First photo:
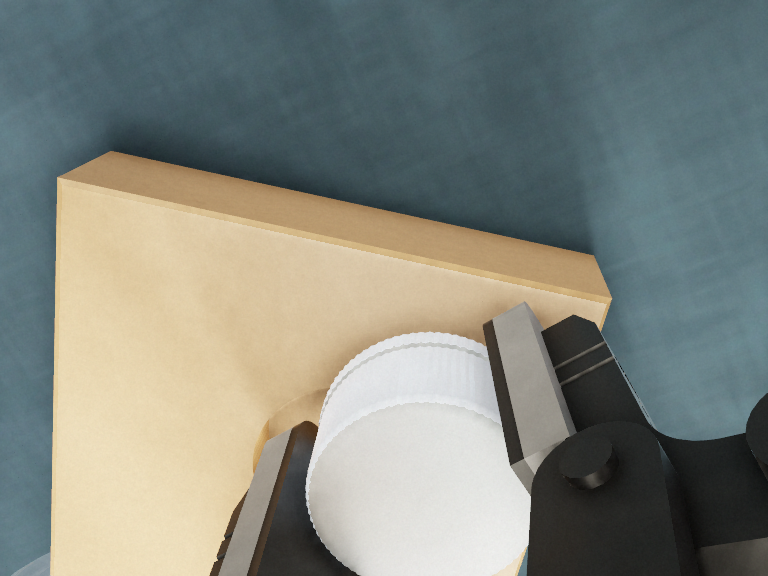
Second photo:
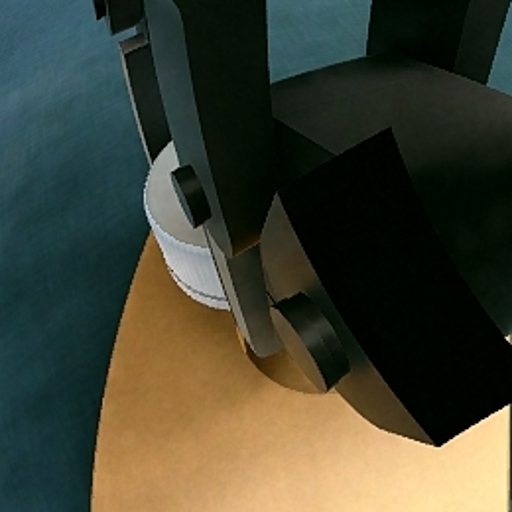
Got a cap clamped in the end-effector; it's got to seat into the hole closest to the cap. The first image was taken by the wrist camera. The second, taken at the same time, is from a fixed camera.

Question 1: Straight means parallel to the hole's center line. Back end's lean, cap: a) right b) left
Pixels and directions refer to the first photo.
a
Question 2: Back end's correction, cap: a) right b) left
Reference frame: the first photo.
b
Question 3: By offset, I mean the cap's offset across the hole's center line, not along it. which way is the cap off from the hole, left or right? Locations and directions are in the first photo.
right
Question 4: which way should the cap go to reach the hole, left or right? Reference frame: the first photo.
left
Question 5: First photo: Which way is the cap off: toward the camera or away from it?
Toward the camera, 15.9 mm.
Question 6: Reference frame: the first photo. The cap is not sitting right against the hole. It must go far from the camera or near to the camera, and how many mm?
Far from the camera, by 15.9 mm.
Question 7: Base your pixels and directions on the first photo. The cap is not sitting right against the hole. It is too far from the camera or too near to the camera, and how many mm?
Too near to the camera, by 15.9 mm.
